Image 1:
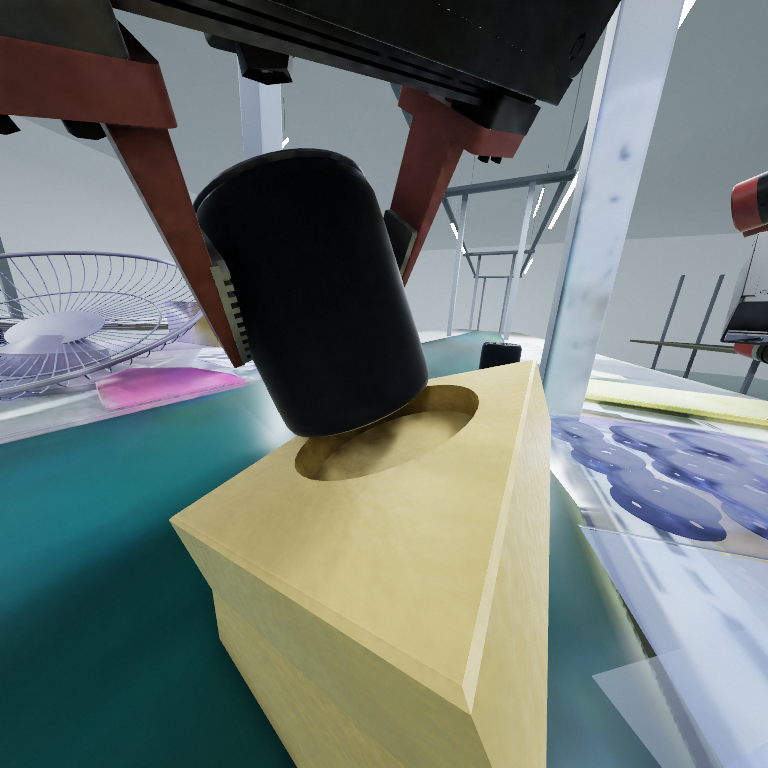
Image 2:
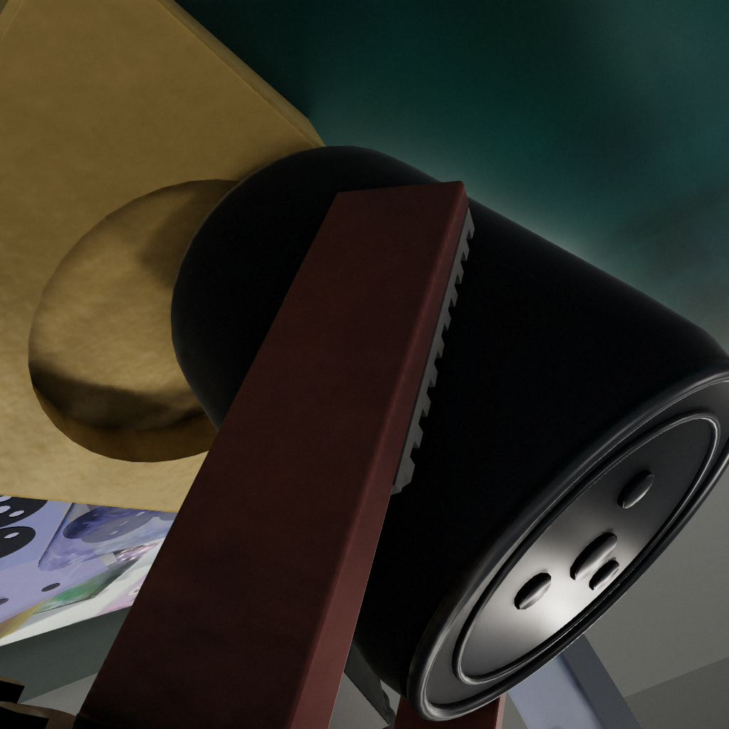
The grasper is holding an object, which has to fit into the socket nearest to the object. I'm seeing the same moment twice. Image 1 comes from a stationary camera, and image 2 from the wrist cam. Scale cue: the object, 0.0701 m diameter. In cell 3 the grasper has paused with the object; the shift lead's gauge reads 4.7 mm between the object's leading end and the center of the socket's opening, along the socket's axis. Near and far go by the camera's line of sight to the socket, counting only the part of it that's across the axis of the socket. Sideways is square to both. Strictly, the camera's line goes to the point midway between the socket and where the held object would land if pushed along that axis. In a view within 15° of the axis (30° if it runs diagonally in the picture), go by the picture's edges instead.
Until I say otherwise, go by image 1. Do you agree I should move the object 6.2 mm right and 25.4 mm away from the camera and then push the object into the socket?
No. That move goes the wrong way. Swing the object's rear end 4 degrees away from the camera, pivoting on its leading end. Move the object 6.2 mm right and 25.4 mm towards the camera. Then push it straight in.
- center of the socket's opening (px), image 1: (384, 420)
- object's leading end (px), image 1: (361, 400)
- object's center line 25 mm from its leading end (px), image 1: (342, 351)
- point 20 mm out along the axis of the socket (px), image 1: (366, 372)
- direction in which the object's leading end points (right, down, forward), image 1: [0.33, 0.91, 0.26]
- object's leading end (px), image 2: (310, 290)
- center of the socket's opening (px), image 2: (204, 336)
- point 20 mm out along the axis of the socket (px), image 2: (247, 384)
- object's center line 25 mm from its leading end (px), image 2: (369, 345)
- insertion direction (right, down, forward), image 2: [-0.60, -0.52, 0.61]
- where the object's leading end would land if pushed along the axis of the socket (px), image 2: (300, 281)
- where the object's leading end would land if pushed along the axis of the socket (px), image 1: (364, 409)
